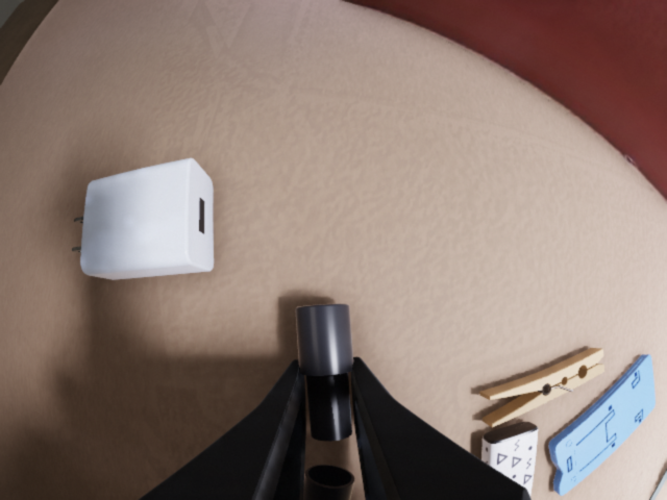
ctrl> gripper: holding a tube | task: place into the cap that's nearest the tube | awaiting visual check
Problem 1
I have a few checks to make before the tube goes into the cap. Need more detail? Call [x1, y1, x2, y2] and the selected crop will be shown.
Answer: [210, 220, 490, 500]
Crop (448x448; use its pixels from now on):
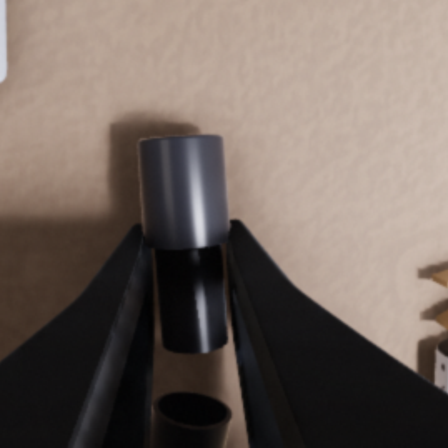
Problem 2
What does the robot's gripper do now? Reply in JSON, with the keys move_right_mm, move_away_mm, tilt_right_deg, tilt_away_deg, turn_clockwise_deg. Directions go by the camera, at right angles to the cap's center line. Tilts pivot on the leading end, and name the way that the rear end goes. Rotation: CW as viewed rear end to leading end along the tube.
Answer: {"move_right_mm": 2.0, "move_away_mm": 2.7, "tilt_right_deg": 13, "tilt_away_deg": -1, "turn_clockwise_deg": 0}
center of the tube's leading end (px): (195, 342)
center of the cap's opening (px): (192, 408)
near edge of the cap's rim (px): (189, 425)
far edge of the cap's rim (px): (195, 393)
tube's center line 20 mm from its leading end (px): (188, 251)
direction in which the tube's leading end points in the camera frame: [0.07, 0.97, -0.22]
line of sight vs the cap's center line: 60°
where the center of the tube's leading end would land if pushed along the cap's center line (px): (182, 412)
